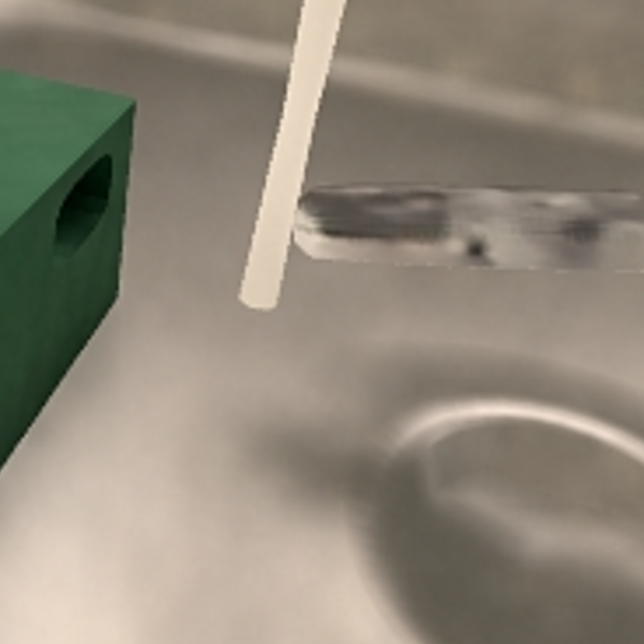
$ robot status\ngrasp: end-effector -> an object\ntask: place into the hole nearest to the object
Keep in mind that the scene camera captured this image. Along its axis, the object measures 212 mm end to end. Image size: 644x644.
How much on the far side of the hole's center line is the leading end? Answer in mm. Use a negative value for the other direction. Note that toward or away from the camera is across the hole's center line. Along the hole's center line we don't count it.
10
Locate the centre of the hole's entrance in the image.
(84, 208)
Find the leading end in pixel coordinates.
(296, 219)
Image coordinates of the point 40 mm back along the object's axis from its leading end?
(571, 228)
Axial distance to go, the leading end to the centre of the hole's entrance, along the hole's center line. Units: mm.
29 mm
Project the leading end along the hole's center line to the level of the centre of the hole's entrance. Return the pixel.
(113, 176)
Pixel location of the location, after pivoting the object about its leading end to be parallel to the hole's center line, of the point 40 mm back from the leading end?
(567, 281)
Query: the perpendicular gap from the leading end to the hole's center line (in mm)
11 mm
